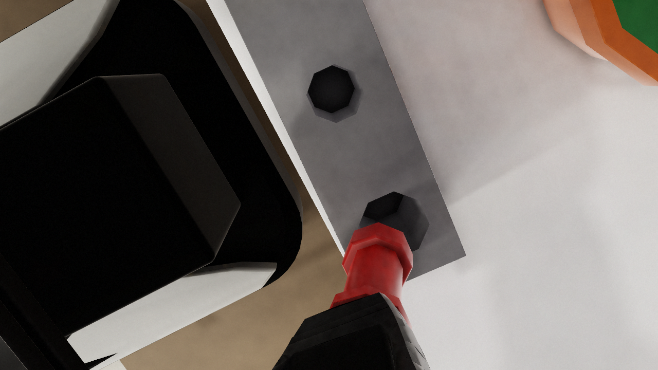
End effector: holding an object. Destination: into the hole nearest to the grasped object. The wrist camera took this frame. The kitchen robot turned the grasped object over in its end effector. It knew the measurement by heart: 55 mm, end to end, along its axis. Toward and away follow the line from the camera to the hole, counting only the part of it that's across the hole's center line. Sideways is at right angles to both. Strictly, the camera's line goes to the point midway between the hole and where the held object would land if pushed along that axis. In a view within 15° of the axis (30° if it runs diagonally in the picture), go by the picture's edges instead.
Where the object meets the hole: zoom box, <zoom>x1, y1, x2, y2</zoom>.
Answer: <zoom>270, 130, 440, 300</zoom>
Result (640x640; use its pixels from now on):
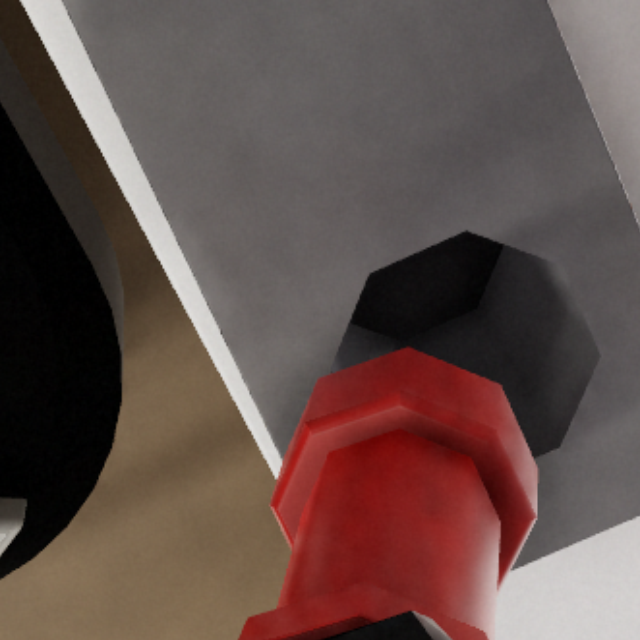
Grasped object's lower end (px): [410, 457]
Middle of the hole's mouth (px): [466, 361]
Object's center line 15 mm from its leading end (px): [395, 551]
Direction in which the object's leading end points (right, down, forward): [0.17, -0.33, 0.93]
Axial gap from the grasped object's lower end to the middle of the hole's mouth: 8.2 mm
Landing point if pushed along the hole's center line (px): [396, 421]
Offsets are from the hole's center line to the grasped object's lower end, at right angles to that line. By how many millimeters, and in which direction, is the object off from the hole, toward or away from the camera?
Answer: 2.4 mm away from the camera
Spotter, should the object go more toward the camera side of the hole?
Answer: Yes
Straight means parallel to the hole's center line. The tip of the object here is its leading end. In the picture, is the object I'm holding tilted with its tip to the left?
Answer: No
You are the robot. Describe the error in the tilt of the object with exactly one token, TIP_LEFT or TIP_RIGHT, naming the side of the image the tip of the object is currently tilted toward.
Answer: TIP_RIGHT
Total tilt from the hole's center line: 13.4°
